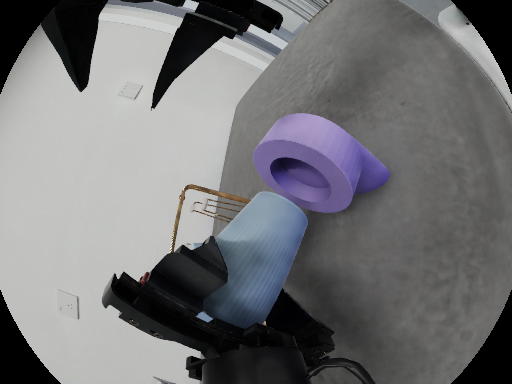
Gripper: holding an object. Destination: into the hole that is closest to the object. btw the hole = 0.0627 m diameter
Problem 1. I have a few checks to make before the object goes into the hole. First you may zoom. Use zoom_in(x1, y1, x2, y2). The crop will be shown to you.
zoom_in(160, 140, 400, 380)
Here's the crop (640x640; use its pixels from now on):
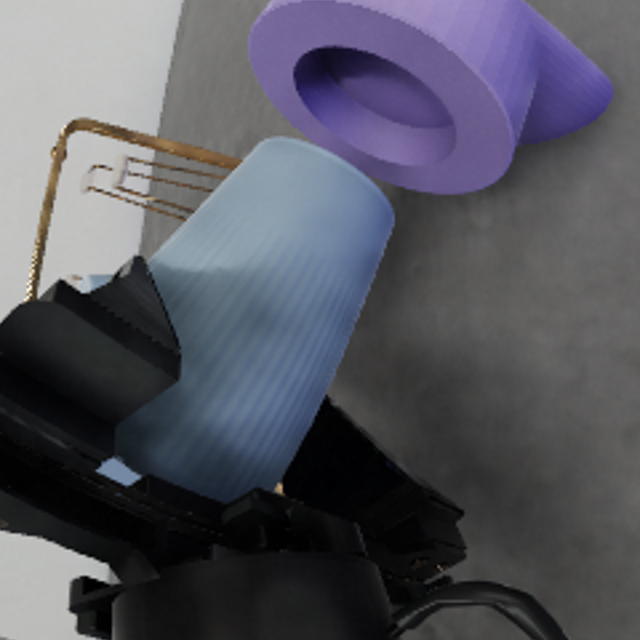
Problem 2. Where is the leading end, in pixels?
(324, 187)
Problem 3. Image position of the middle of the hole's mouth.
(372, 111)
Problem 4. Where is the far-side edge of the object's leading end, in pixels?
(311, 210)
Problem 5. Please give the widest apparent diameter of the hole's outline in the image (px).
179 px
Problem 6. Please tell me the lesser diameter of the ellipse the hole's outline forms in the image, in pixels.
93 px
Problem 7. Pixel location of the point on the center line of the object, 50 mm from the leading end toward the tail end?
(251, 303)
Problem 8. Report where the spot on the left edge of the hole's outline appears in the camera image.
(294, 69)
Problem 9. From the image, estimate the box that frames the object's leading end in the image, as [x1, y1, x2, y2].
[258, 135, 395, 231]
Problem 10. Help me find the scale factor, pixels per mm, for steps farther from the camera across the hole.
1.5
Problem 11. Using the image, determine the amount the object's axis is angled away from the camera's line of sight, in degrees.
67 degrees
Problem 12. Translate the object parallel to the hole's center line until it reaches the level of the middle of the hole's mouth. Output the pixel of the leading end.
(355, 133)
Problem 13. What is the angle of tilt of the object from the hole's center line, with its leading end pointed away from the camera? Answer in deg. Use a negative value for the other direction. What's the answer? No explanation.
2
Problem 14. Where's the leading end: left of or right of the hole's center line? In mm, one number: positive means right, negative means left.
-2
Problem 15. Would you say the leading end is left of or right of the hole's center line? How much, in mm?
Left, 2 mm
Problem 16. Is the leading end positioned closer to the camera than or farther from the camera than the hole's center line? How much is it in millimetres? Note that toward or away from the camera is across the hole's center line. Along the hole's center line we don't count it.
Farther, 21 mm
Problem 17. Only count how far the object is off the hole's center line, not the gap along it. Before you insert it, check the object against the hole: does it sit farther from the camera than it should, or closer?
Farther
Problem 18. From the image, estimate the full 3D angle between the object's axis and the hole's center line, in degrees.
3 degrees
